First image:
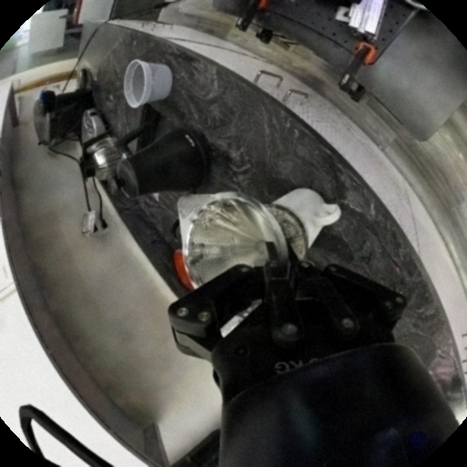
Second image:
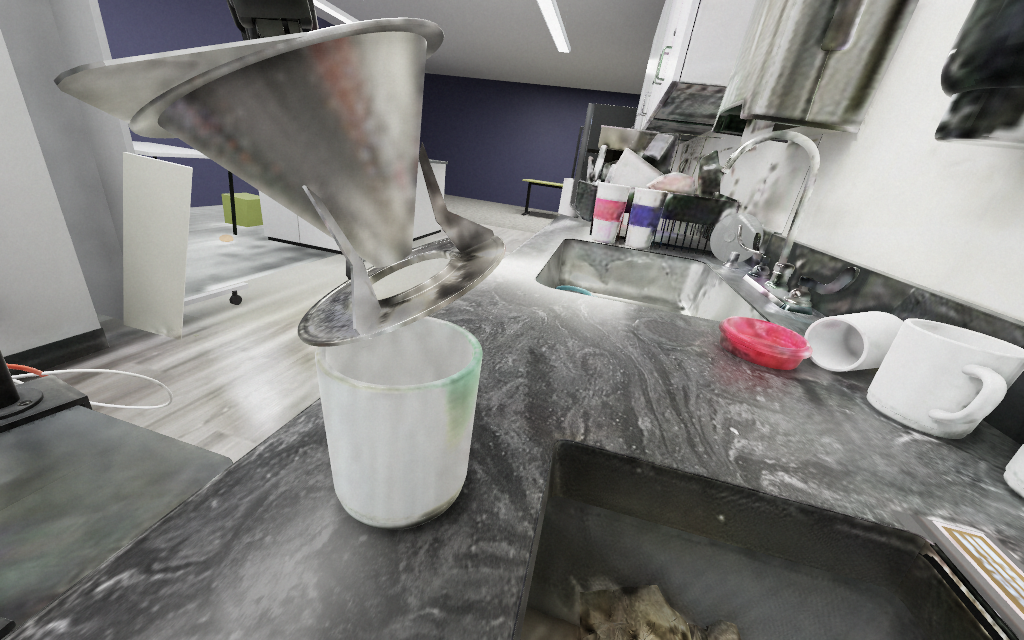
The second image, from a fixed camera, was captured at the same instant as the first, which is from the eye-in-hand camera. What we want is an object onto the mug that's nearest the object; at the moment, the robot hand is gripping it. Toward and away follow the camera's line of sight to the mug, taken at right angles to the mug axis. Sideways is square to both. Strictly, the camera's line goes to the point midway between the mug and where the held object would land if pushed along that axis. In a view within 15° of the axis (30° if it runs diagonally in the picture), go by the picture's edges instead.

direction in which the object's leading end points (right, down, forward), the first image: [0.55, -0.05, 0.83]
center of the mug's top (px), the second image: [404, 344]
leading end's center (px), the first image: [266, 245]
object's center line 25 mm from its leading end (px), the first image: [257, 248]
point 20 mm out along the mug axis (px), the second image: [404, 308]
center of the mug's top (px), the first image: [281, 233]
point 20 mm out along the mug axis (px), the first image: [274, 240]

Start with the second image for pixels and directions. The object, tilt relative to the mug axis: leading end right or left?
right
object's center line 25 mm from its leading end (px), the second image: [379, 231]
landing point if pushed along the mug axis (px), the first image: [280, 233]
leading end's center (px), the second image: [405, 281]
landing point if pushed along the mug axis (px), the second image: [404, 346]
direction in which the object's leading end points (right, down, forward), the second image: [0.31, 0.83, 0.47]
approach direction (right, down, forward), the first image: [0.63, -0.45, 0.63]
